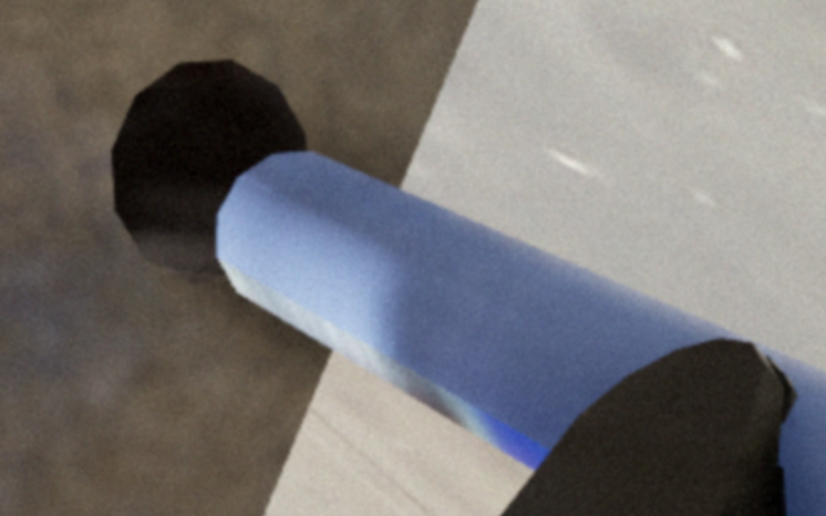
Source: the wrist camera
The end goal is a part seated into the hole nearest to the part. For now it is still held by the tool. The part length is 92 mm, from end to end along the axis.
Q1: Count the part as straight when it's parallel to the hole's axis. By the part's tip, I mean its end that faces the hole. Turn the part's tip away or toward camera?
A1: toward
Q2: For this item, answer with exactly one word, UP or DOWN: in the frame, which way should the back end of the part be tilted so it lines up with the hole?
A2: UP
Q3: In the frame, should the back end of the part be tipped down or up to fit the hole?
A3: up
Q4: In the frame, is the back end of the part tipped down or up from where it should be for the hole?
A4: down
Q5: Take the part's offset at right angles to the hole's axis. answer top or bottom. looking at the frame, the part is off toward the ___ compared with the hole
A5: bottom
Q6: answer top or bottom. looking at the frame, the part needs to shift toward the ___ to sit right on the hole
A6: top
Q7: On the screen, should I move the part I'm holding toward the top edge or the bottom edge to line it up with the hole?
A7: top
